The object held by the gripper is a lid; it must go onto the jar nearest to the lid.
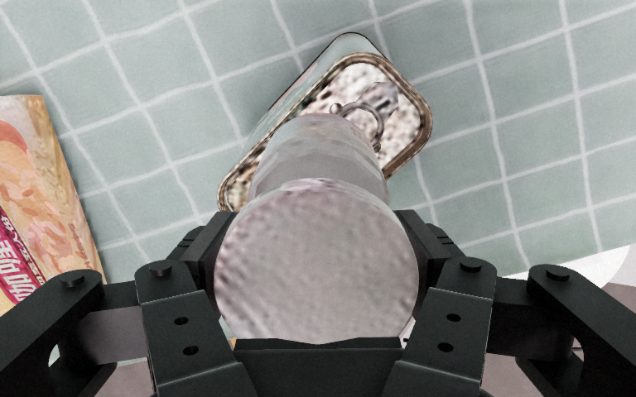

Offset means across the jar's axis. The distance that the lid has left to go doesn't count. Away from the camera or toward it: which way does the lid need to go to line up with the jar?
toward
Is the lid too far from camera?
Yes
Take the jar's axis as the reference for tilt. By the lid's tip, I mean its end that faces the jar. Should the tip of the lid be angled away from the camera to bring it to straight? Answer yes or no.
no
